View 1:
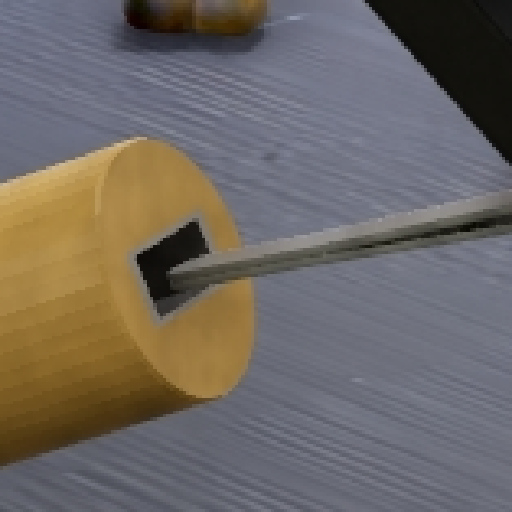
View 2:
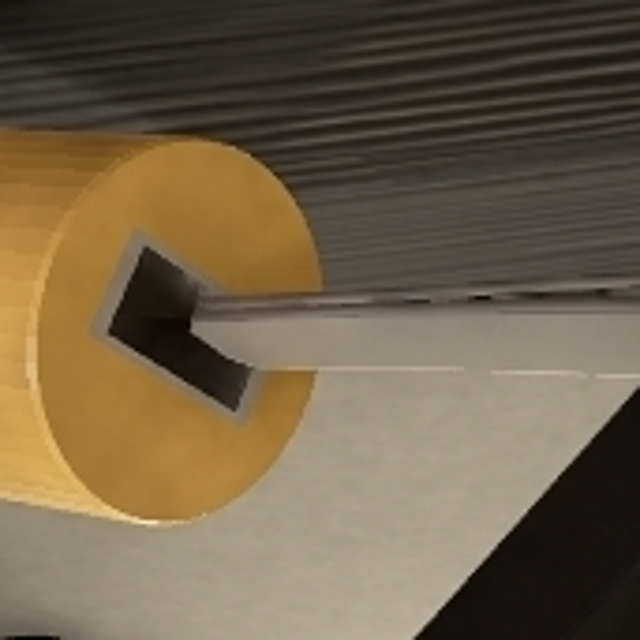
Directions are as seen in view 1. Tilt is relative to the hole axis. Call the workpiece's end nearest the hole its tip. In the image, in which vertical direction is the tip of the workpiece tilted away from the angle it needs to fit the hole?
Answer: Up
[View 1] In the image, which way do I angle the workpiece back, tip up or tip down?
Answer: Tip down
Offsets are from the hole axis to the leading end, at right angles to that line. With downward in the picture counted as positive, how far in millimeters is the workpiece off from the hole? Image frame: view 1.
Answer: +0.7 mm
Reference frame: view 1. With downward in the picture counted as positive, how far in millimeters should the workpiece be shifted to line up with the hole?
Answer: -0.7 mm
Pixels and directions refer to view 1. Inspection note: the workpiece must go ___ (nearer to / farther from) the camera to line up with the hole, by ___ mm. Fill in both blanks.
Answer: Farther from, 1.4 mm
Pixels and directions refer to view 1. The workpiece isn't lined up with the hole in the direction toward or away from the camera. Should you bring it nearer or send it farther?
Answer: Farther
